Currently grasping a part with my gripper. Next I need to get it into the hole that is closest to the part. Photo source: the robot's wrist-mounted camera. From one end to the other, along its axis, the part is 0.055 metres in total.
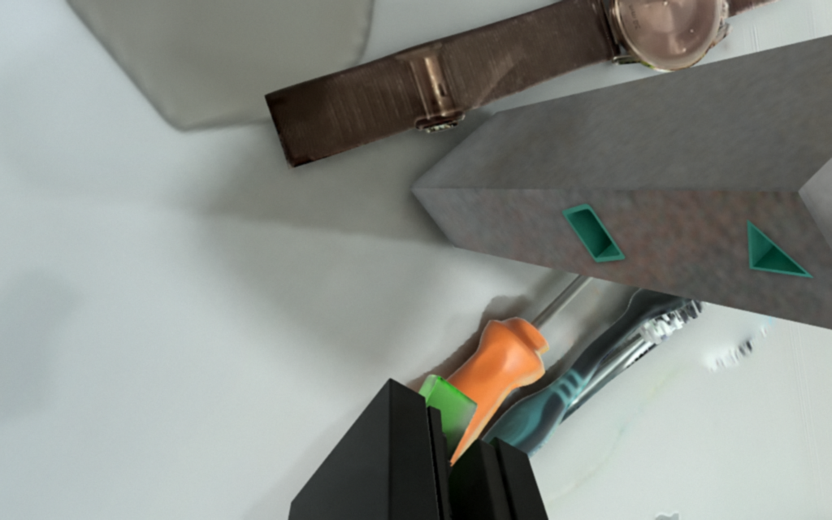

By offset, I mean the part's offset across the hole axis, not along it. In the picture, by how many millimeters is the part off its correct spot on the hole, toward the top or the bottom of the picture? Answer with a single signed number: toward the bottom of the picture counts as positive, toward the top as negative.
+2.8 mm
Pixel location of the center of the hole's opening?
[592, 234]
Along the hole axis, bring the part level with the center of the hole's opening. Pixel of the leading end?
[603, 246]
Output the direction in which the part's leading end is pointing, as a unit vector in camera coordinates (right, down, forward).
[0.48, -0.84, 0.26]
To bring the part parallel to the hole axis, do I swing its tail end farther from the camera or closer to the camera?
Farther
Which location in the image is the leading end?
[454, 386]
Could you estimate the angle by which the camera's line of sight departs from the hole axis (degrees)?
68°
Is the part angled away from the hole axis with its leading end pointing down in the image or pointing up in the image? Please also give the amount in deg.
Up, 19°
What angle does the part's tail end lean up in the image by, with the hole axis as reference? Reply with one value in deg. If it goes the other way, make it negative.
-19
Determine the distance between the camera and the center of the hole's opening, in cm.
13.1 cm
